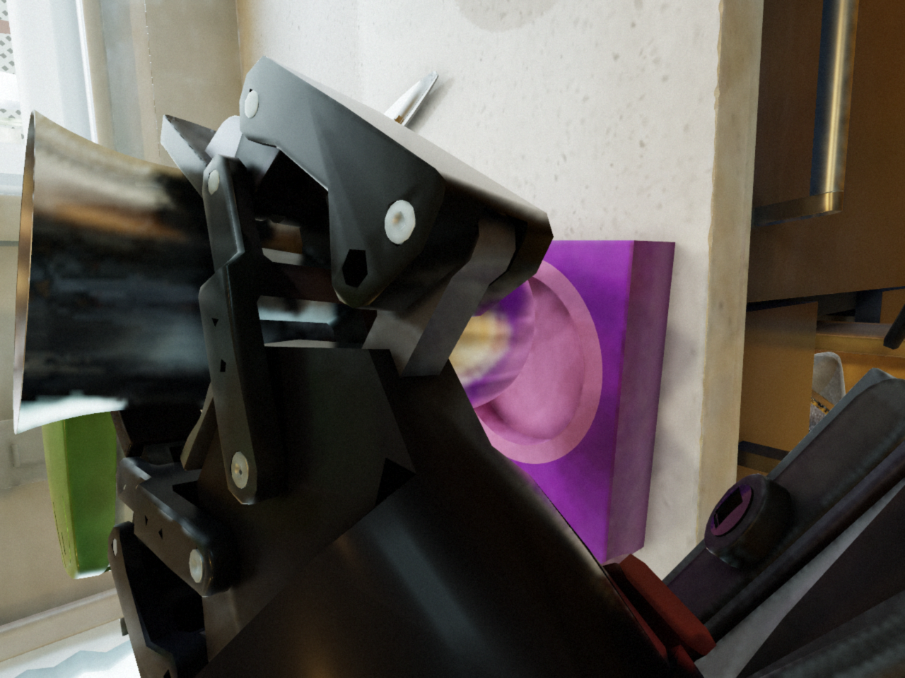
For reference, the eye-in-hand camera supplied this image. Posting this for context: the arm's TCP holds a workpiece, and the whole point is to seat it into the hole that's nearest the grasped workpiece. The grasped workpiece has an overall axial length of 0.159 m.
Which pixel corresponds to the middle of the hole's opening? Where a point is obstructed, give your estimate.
(511, 359)
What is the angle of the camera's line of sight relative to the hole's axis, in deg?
47°
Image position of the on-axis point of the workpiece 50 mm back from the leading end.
(383, 314)
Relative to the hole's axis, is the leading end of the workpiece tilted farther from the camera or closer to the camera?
farther
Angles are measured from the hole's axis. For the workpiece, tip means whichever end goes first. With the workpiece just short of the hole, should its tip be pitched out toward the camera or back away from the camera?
Out toward the camera
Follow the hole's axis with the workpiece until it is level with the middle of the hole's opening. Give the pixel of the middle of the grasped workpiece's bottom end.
(503, 319)
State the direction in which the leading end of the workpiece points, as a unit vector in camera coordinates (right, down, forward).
[0.72, 0.04, 0.69]
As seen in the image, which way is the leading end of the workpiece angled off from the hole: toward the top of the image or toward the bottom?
bottom
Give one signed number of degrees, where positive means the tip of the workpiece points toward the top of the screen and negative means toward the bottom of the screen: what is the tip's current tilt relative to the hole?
-7
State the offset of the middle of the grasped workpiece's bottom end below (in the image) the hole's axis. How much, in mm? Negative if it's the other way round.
-19.9
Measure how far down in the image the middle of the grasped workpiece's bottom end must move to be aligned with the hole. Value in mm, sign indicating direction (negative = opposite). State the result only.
+19.9
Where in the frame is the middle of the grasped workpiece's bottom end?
(470, 323)
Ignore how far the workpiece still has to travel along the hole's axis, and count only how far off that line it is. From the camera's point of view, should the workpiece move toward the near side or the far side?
Toward the near side.
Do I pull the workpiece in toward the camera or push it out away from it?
Pull it in toward the camera, 1.3 mm.
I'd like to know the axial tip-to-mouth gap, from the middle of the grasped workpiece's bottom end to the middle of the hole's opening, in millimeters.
21.7 mm
